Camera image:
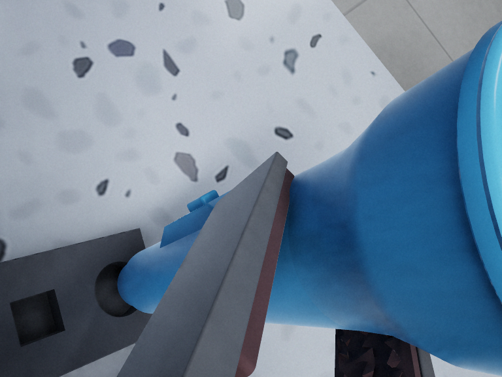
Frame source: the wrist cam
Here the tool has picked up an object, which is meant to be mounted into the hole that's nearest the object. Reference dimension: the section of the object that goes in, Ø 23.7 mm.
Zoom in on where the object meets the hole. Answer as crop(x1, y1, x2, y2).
crop(30, 190, 210, 370)
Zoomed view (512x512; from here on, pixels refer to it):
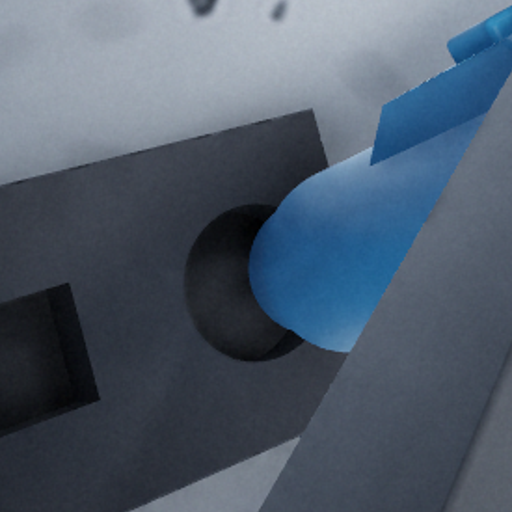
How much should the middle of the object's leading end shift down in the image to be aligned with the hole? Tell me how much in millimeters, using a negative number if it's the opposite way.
0.6
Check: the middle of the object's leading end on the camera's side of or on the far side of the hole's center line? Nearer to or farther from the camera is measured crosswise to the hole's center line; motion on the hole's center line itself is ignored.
far side
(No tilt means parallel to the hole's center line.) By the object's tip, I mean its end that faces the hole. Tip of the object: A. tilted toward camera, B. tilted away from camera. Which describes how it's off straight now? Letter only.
B
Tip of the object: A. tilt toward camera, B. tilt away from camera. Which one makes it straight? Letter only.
A
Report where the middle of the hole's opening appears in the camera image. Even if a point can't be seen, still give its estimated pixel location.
(258, 281)
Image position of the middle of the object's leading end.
(313, 265)
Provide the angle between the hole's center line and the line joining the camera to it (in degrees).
27°
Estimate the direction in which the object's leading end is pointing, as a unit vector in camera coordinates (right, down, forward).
[-0.49, 0.23, 0.84]
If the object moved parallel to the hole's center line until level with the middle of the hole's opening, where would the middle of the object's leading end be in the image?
(305, 267)
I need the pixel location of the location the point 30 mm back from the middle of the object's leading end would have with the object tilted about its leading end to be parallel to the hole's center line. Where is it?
(407, 244)
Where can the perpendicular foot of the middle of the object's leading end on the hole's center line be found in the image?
(266, 279)
